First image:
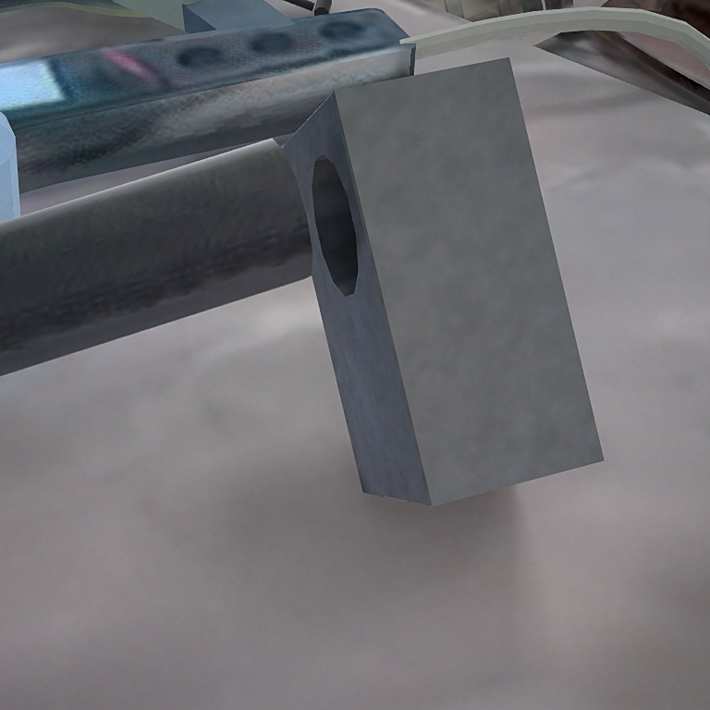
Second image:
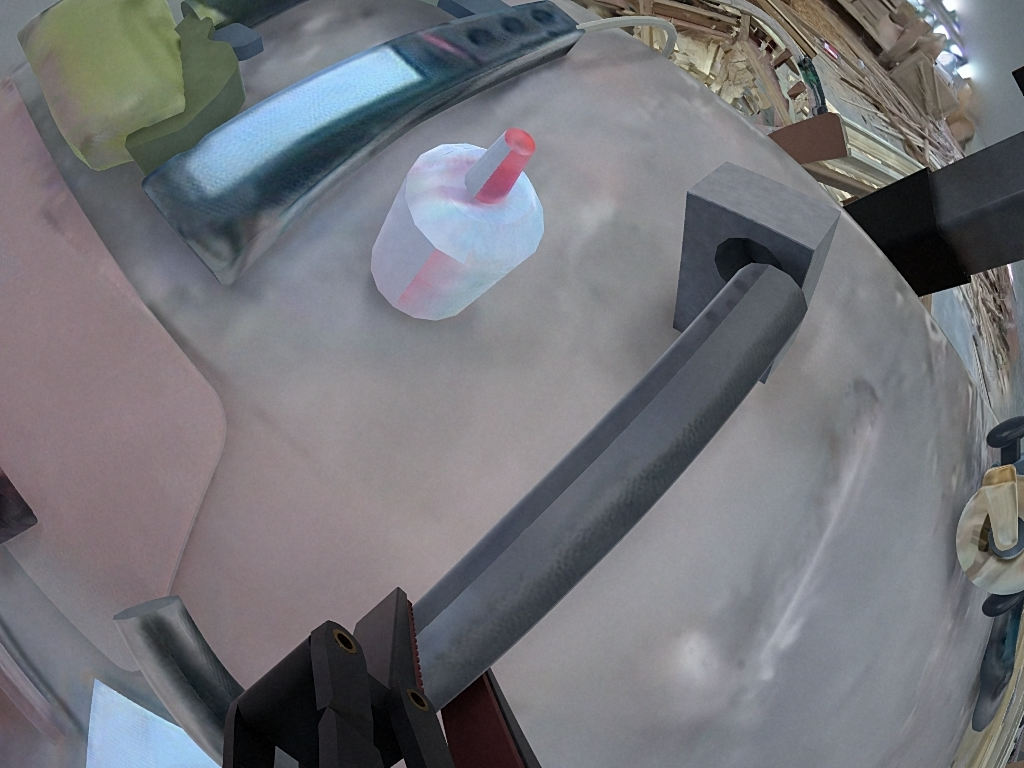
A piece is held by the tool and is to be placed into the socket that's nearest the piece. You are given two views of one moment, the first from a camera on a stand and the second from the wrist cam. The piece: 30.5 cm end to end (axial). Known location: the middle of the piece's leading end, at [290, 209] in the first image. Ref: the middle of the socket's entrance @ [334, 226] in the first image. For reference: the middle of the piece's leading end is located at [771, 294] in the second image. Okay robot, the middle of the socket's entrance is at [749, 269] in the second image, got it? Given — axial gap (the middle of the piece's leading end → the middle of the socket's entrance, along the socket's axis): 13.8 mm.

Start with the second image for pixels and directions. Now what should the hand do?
Tilt the piece's tail end 5 degrees toward the camera, pivoting on its leading end. Shift the piece 15.8 mm left and 10.2 mm away from the camera. Then push it straight in.
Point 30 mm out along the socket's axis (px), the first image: [219, 251]
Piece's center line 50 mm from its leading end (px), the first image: [88, 272]
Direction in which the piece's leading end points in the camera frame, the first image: [0.93, -0.32, 0.21]
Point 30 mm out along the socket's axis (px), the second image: [720, 301]
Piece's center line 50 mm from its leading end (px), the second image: [715, 364]
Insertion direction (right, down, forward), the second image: [0.72, -0.62, 0.31]
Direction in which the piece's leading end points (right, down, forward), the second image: [0.71, -0.66, 0.23]
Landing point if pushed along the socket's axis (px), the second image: [782, 279]
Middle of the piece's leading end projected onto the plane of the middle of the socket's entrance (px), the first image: [345, 197]
